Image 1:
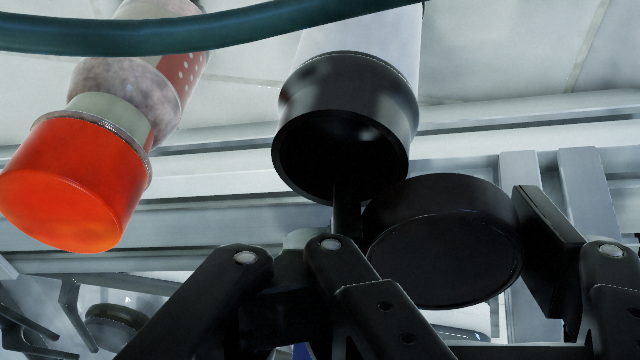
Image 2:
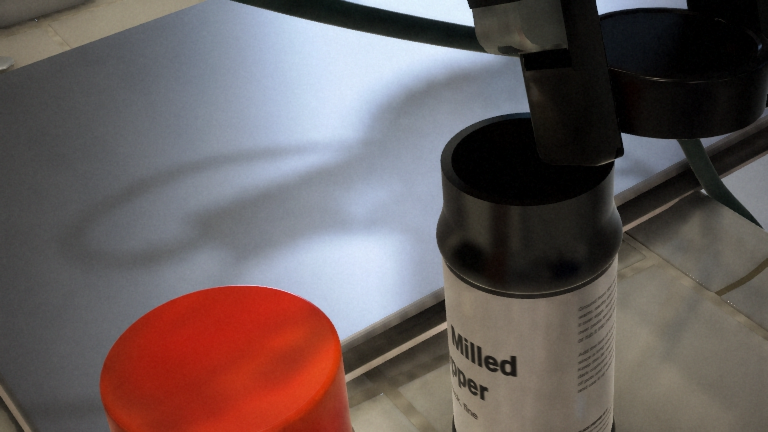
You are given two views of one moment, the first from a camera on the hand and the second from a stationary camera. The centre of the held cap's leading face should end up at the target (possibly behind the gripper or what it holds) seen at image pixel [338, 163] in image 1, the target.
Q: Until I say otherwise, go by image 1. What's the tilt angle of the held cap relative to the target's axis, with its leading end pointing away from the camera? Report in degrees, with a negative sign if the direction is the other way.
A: 3
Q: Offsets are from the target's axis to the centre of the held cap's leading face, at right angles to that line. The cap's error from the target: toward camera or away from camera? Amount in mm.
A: Away from camera, 13.3 mm.
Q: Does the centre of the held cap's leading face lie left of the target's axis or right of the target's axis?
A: Right
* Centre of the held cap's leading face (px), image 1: (436, 227)
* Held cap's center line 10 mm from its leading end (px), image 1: (440, 255)
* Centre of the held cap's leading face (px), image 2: (663, 97)
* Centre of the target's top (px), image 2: (526, 155)
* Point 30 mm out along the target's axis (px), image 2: (525, 39)
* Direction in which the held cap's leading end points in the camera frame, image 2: [0.02, 0.87, 0.50]
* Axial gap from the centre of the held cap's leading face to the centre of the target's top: 9.6 mm
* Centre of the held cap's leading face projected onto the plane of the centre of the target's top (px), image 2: (661, 133)
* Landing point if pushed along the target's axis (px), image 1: (436, 202)
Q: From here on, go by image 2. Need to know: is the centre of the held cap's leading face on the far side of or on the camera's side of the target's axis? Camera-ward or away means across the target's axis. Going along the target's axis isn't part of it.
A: Far side
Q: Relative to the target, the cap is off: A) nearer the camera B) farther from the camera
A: B
